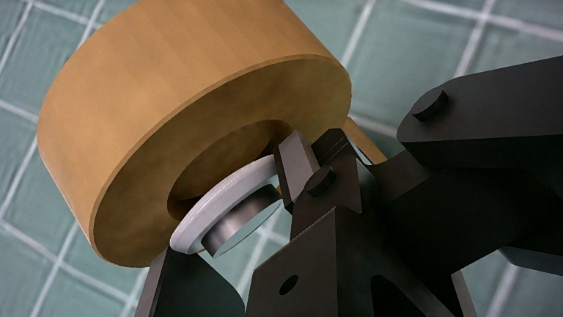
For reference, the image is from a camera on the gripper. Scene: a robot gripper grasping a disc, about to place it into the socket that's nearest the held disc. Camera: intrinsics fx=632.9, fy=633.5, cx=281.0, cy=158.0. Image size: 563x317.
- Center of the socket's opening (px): [233, 173]
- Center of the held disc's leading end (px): [216, 189]
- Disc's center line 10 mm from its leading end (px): [247, 225]
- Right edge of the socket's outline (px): [293, 130]
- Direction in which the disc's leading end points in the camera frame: [-0.64, -0.75, 0.17]
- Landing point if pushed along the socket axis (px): [213, 185]
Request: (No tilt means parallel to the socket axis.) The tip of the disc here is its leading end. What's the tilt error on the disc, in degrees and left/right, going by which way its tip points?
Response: 4° left
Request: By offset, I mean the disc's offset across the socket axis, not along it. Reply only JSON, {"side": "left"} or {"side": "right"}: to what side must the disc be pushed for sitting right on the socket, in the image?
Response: {"side": "right"}
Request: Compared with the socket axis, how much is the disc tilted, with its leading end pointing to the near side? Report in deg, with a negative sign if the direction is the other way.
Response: 14
